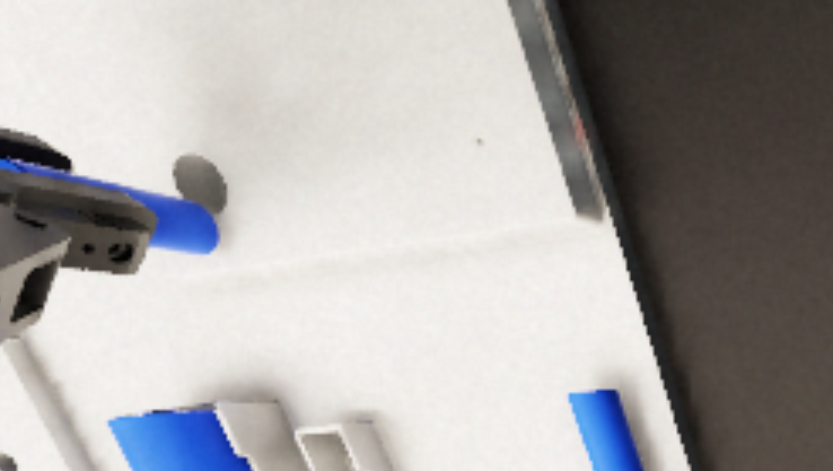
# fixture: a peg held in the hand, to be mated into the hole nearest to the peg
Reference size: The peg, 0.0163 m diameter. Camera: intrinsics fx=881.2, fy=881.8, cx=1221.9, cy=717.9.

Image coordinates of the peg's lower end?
[191, 227]
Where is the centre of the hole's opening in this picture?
[200, 184]
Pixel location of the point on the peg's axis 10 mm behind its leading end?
[158, 221]
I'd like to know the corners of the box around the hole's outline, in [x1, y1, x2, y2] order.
[172, 153, 227, 214]
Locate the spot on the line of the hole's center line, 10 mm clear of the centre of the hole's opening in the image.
[163, 177]
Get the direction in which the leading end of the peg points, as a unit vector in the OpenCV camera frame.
[-0.07, -0.32, 0.95]
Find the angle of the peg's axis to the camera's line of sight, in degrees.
43°
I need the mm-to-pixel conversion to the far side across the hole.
3.2
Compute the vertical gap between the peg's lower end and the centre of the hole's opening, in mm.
2.8 mm
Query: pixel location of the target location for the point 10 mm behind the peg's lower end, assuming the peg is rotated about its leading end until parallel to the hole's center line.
[155, 222]
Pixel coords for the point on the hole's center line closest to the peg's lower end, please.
[190, 182]
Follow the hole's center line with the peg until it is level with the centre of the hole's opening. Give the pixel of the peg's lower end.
[201, 229]
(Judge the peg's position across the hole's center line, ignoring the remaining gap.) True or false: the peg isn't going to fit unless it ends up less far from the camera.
True
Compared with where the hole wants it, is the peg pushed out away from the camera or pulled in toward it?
Pushed out
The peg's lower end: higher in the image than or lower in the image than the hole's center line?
lower
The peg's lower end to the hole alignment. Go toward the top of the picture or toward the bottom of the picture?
up
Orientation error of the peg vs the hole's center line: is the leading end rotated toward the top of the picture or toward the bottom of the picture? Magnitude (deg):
down, 3°
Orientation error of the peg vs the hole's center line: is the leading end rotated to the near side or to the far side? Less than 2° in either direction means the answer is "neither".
far side
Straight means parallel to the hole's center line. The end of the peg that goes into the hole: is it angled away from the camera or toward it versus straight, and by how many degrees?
Away from the camera, 6°
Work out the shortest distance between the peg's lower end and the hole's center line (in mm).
13.6 mm
